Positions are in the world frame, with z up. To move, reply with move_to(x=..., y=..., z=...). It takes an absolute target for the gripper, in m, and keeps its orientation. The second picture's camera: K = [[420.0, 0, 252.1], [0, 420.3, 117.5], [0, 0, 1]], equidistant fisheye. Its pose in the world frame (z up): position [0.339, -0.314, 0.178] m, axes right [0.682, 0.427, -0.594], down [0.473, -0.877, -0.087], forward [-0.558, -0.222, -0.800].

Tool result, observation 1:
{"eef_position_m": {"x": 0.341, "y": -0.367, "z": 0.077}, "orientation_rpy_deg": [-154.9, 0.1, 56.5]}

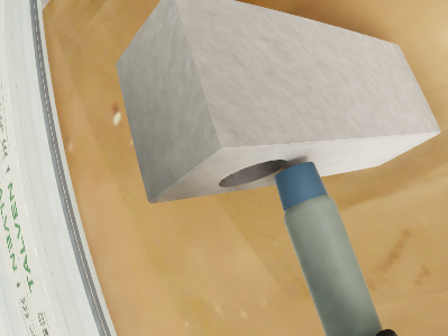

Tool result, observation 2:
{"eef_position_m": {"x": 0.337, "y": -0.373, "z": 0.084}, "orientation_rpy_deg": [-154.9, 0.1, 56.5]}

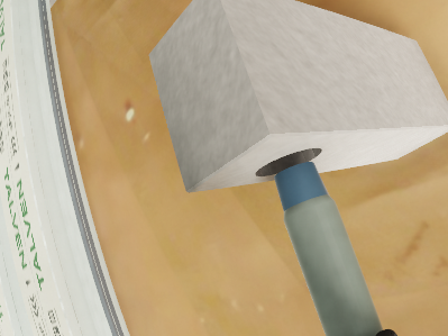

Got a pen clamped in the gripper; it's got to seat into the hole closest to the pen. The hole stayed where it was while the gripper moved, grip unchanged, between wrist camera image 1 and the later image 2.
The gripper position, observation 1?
{"x": 0.341, "y": -0.367, "z": 0.077}
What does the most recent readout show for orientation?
[-154.9, 0.1, 56.5]
